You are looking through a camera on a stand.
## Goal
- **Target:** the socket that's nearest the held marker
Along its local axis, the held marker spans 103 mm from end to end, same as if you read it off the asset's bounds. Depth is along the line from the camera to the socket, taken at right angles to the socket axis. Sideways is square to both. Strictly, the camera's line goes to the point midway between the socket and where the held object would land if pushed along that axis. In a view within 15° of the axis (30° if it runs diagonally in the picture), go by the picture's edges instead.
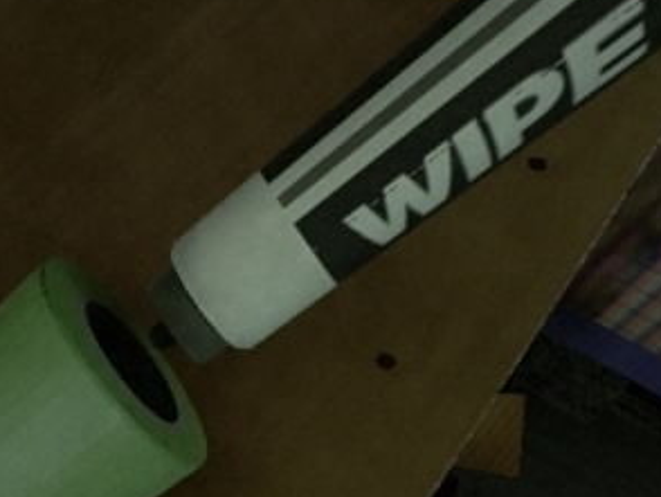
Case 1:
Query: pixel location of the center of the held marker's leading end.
(152, 344)
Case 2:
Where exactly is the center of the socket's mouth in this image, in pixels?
(134, 361)
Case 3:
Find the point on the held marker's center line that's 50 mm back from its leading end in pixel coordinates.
(508, 61)
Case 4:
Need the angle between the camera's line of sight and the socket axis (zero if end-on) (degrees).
75°
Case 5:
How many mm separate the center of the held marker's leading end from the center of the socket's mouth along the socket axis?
2.3 mm
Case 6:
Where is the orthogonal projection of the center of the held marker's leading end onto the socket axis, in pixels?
(147, 351)
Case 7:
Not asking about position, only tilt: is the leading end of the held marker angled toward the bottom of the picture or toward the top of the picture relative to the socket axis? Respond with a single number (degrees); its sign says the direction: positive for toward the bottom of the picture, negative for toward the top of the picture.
-1
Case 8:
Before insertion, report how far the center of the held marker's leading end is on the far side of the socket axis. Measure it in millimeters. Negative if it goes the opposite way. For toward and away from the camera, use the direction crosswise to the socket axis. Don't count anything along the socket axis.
5.0
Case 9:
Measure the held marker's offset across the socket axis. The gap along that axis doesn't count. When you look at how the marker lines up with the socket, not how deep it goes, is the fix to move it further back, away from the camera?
No
